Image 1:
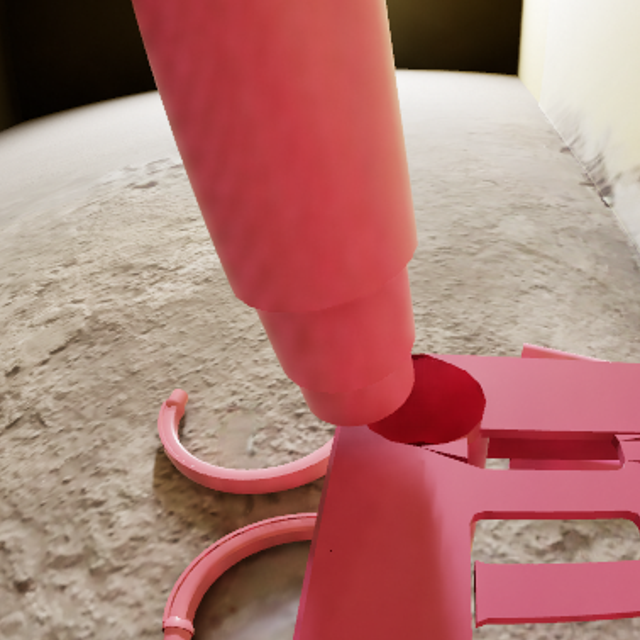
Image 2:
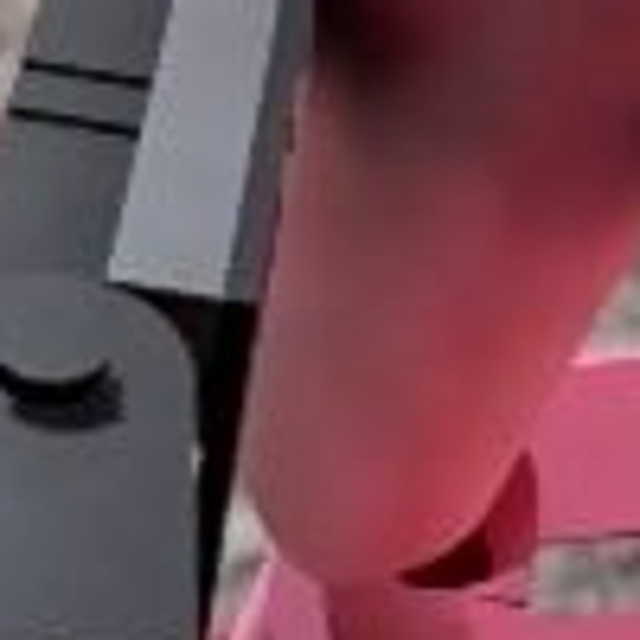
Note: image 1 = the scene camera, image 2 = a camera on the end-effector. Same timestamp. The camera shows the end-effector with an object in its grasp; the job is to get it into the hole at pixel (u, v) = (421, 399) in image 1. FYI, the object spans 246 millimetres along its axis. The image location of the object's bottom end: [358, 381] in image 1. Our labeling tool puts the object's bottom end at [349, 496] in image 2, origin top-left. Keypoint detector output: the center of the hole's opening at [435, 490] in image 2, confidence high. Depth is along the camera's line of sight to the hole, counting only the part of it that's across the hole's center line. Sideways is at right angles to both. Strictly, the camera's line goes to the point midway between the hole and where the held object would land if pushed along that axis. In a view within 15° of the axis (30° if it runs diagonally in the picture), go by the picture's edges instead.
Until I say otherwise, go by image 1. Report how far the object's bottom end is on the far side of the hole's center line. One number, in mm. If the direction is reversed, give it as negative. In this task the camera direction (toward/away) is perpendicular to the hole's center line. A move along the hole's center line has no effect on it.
-0.2
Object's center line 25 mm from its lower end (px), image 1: [320, 247]
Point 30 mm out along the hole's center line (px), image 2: [502, 373]

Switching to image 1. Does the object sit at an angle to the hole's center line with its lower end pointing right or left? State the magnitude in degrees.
7.7 degrees right

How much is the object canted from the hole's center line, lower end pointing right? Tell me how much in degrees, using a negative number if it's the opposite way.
7.7
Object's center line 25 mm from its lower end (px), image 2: [370, 436]
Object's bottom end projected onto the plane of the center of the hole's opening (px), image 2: [341, 511]
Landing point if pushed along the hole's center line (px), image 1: [360, 401]
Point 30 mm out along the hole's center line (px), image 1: [424, 227]

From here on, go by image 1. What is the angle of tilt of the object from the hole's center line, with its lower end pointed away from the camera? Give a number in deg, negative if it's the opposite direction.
6.6

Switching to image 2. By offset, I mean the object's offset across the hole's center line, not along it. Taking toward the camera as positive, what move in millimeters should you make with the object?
-6.9 mm

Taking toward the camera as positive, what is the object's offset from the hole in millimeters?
6.9 mm
